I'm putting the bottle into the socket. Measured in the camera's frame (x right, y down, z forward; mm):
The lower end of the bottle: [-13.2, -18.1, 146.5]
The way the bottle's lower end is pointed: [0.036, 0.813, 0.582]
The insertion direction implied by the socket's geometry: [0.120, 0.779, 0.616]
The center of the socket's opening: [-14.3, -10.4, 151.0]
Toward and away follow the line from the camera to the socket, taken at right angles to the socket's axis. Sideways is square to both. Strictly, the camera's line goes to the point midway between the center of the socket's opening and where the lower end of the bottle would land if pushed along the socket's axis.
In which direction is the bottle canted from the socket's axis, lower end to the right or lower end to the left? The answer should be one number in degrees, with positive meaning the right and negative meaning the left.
-5
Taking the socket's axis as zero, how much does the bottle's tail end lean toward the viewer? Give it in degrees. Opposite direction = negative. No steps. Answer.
-2
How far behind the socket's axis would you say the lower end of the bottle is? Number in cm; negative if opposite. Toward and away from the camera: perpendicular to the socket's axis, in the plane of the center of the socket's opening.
0.08
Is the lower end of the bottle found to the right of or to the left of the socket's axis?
Right
